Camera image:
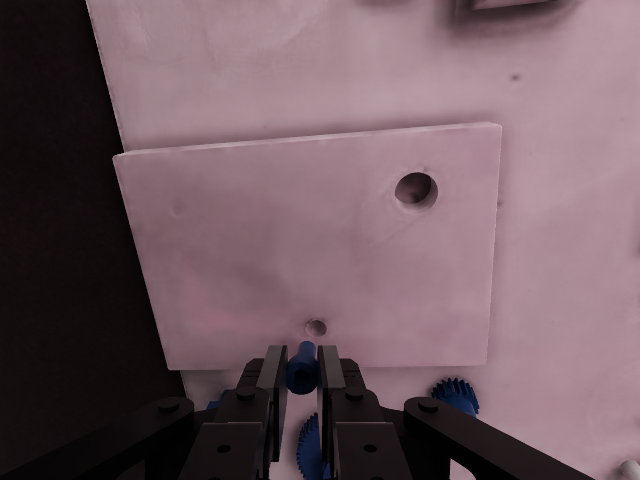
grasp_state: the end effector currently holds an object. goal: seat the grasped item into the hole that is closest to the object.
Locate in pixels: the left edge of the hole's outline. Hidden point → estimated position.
(307, 327)
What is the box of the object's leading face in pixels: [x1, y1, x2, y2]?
[297, 340, 316, 358]
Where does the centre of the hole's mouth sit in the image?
(316, 328)
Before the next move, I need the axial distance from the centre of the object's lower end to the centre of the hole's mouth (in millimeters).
13 mm
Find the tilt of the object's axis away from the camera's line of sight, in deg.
22°
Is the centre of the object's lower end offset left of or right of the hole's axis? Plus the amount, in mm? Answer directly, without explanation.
Left, 3 mm
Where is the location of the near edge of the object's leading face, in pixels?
(308, 340)
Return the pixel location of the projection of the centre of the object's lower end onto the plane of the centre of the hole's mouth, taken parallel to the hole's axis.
(310, 331)
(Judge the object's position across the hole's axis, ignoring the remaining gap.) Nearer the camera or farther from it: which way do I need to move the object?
Nearer the camera.
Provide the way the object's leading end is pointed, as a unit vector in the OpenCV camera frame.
[0.05, -0.12, 0.99]
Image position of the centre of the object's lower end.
(307, 349)
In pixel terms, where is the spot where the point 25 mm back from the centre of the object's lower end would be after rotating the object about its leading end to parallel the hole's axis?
(298, 391)
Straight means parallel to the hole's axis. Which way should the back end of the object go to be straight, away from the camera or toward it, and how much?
Away from the camera, 14 degrees.
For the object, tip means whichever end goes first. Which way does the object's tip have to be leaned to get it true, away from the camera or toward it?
Toward
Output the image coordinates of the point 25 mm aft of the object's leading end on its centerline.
(301, 376)
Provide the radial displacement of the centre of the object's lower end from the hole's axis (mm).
3 mm
